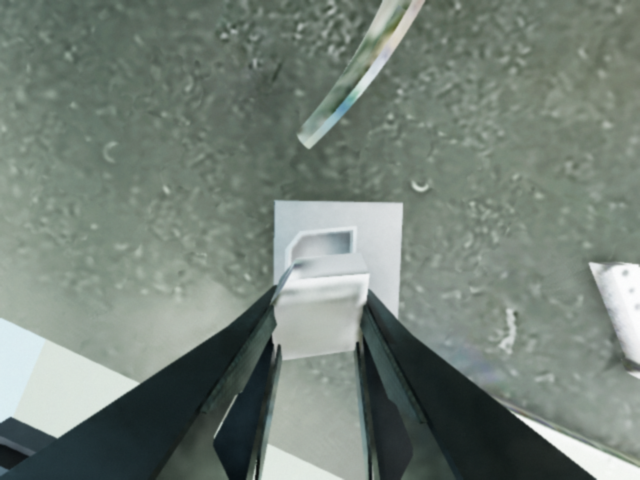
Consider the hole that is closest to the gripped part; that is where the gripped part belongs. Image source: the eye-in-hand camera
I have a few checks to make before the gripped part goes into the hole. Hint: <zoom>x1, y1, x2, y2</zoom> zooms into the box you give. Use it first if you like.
<zoom>230, 170, 410, 350</zoom>
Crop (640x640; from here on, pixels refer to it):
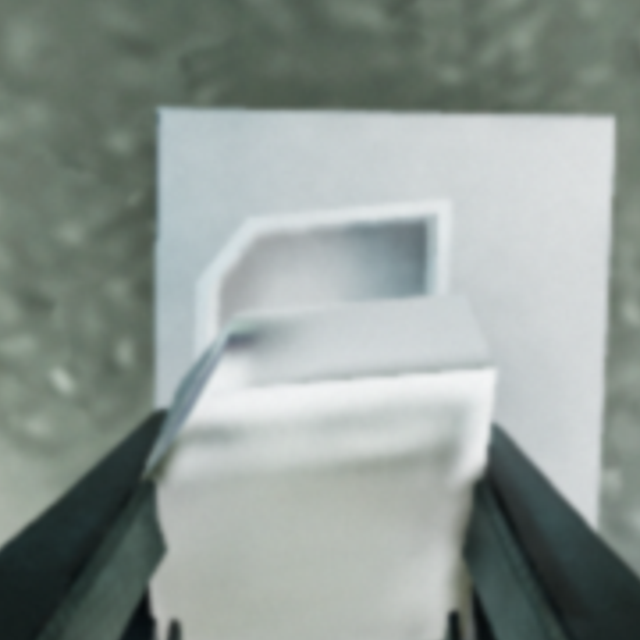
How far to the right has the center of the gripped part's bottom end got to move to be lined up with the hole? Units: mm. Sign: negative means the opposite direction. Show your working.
Leading end at [315, 446], hole at [319, 347]
Gap along the axis ≈ 32.0 mm
Pushed straight in, it lands at [318, 383]
Its miss has a component of 1.0 px to the left
Scale that way ≈ 6.37 px/mm
Offset = 1.0 / 6.37 = 0.2 mm
=> 0.2
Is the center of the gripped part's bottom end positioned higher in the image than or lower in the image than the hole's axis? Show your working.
Leading end at [315, 446], hole at [319, 347]
Gap along the axis ≈ 32.0 mm
Pushed straight in, it lands at [318, 383]
Its miss has a component of 35.5 px toward the bottom of the picture
Scale that way ≈ 6.29 px/mm
Offset = 35.5 / 6.29 = 5.6 mm
=> Lower
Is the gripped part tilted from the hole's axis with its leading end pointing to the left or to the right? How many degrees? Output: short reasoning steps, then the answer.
Leading end at [315, 446]
20 mm back along its center line: [311, 551]
If it were straight, that would be at [313, 510]
The difference has a component of 2.1 px to the left
At about 10.36 px/mm, that's 2.1 / 10.36 = 0.2 mm
Its back end leans asin(0.2 / 20) = 1° that way, so its leading end points to the right
=> Right, 1°
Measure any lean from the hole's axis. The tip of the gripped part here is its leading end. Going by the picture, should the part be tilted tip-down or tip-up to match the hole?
tip-down
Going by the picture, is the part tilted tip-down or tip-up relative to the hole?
tip-up
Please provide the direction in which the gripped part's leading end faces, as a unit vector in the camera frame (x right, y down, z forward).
[0.02, -0.29, 0.96]
